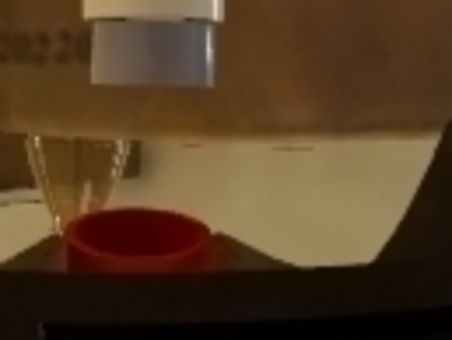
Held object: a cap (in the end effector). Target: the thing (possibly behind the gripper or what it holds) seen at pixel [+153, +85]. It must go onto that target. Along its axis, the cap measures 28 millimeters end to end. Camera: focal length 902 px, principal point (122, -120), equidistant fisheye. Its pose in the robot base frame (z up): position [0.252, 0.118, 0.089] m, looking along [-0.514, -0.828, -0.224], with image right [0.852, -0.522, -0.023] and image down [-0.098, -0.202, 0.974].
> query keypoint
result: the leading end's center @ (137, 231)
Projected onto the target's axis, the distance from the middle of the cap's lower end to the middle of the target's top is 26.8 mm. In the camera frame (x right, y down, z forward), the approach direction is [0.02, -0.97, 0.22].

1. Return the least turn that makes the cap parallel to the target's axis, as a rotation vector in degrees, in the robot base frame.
[-10, 6, 0]
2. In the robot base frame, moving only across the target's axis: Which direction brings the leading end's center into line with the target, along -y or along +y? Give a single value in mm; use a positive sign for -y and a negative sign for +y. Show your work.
Move right ≈ 2.1 mm, along [0.87, -0.50, 0.00]
Move to the far side ≈ -1.0 mm, along [-0.50, -0.87, 0.00]
y: 2.1 × -0.5 + -1.0 × -0.87 = -0.2 mm
=> 0.2
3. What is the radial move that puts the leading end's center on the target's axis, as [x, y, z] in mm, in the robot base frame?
[2.4, -0.2, 0.0]
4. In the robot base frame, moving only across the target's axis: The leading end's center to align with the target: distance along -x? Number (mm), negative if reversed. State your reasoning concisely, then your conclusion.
Move right ≈ 2.1 mm, along [0.87, -0.50, 0.00]
Move to the far side ≈ -1.0 mm, along [-0.50, -0.87, 0.00]
x: 2.1 × 0.87 + -1.0 × -0.5 = 2.3 mm
=> -2.3
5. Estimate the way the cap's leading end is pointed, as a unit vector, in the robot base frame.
[0.11, 0.18, -0.98]
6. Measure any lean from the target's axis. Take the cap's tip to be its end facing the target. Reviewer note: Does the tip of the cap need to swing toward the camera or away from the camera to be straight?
The tip needs to swing 12° away from the camera.
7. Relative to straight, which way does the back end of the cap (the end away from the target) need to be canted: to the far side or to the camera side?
Camera side
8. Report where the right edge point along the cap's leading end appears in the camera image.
(212, 233)
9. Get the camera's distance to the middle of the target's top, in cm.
16.3 cm
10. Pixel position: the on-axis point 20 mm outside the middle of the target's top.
(150, 195)
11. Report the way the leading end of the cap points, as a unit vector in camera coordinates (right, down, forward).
[0.02, -1.00, 0.02]
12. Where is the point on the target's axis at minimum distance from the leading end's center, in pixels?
(149, 233)
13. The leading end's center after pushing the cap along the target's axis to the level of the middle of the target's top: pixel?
(141, 85)
